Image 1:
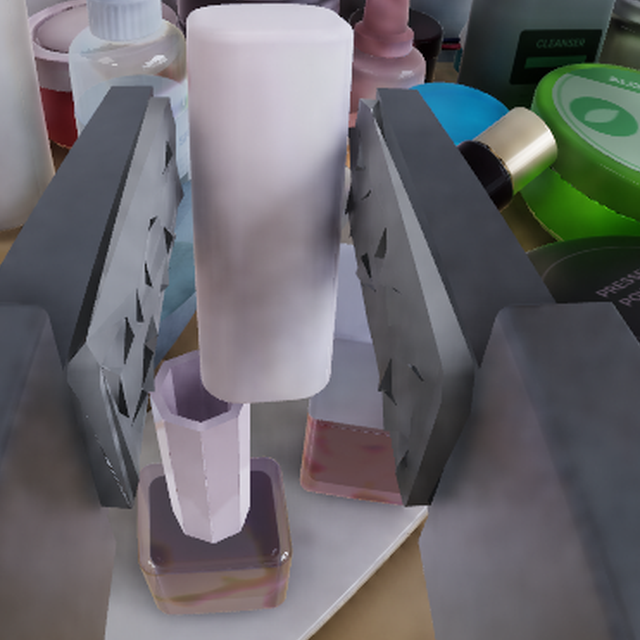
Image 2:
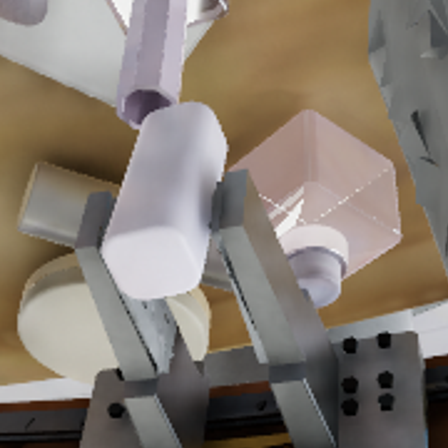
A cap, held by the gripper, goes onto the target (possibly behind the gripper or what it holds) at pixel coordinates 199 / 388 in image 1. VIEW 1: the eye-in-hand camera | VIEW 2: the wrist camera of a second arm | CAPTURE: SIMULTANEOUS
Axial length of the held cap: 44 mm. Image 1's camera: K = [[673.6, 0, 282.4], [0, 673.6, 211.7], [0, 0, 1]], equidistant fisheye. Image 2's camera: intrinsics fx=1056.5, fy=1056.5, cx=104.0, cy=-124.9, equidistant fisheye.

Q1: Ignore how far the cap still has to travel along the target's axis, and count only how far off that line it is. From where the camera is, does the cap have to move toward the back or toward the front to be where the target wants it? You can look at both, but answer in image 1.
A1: back
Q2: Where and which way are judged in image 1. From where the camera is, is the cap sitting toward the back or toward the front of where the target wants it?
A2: front
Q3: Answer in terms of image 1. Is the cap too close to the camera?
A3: Yes.
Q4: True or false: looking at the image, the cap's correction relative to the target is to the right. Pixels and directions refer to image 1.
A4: False
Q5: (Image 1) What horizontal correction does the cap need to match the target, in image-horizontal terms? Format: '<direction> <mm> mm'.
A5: left 8.7 mm
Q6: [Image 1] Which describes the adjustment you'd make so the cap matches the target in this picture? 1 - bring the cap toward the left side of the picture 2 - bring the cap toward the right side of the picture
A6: 1
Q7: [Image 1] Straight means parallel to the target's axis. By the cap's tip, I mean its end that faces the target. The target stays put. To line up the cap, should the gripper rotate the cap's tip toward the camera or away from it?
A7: Rotate the tip 12.5° away from the camera.
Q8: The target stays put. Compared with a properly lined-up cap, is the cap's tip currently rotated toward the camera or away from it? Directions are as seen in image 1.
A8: The tip is rotated 12.5° toward the camera.
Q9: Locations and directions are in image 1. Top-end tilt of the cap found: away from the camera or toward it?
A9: The top end is tilted 12.5° away from the camera.
